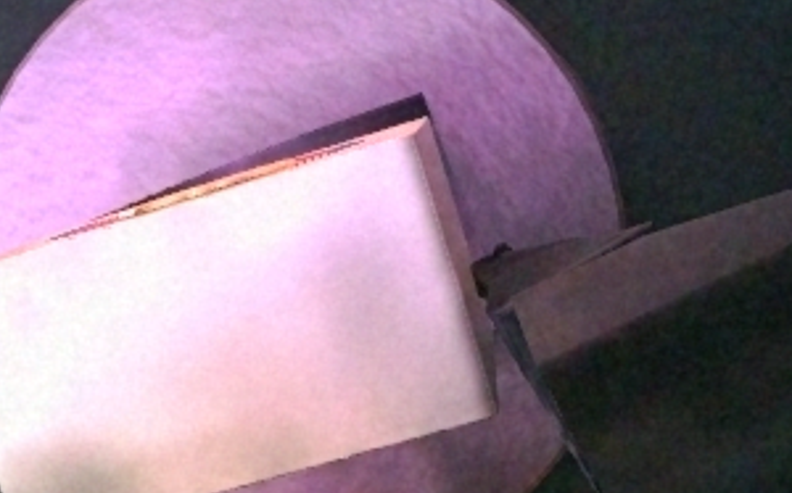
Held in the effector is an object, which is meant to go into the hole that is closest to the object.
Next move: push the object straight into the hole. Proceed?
No. Turn the object 4° anticlockwise, as seen from its tail end. Then push it straight in.

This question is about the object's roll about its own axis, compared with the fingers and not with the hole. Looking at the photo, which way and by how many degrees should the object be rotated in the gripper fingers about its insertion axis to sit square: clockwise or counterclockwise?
counterclockwise, 8°

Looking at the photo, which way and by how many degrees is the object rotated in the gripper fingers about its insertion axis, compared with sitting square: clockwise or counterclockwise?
clockwise, 8°
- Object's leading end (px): (273, 279)
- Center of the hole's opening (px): (286, 265)
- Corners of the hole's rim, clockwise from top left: (73, 223), (420, 88), (504, 307), (158, 433)
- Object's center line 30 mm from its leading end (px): (223, 331)
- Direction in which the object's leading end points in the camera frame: [0.11, -0.14, 0.98]
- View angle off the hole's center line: 10°

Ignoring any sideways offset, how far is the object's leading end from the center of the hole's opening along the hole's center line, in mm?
Can't tell exactly when looking along the axis: about 14 to 31 mm. A look from the side would help.
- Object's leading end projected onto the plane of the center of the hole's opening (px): (296, 254)
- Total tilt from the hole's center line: 0°
